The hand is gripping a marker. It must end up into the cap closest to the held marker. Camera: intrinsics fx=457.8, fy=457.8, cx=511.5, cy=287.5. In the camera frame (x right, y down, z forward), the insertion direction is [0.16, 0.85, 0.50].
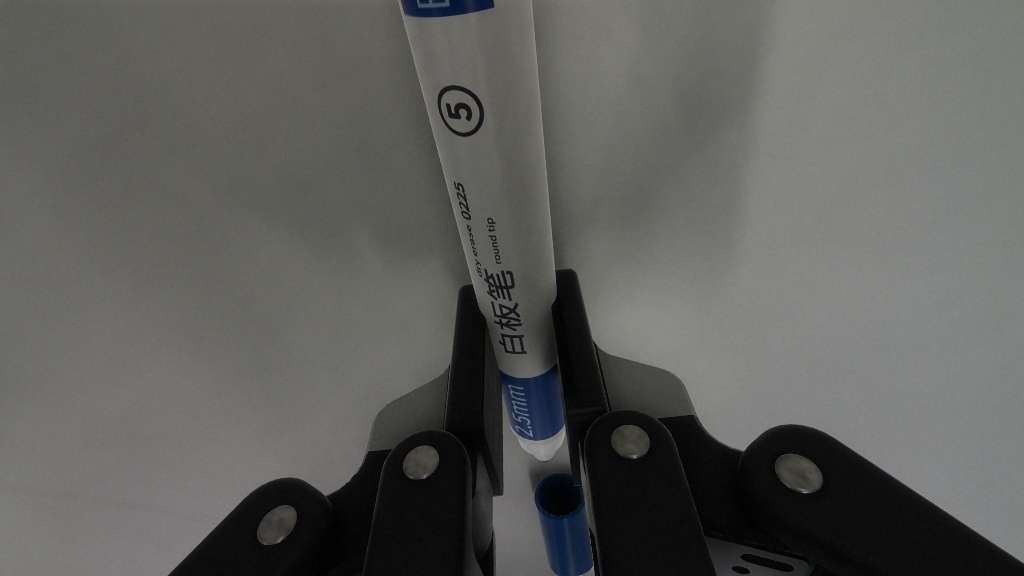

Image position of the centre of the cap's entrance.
(559, 494)
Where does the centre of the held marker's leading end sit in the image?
(545, 458)
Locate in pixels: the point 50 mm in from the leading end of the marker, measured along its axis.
(528, 360)
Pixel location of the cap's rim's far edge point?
(556, 475)
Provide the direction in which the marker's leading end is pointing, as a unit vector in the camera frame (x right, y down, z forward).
[0.13, 0.71, 0.69]
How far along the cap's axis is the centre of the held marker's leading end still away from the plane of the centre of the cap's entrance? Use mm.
13 mm
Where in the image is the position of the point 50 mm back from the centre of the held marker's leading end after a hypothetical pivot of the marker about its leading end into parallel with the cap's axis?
(519, 325)
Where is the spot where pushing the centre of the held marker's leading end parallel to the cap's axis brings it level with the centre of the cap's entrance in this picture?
(550, 485)
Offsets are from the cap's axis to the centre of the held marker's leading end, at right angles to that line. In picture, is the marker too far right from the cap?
No
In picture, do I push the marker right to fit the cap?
Yes
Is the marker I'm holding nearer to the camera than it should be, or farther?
It's farther than it should be.
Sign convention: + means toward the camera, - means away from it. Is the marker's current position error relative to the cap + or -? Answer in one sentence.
The error is -.
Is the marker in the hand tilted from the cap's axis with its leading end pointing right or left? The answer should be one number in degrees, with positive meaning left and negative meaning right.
0.6
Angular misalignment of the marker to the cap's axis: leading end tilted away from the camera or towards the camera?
away
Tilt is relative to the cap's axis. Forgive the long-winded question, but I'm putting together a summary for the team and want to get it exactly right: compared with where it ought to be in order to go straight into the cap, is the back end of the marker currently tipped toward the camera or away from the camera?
Toward
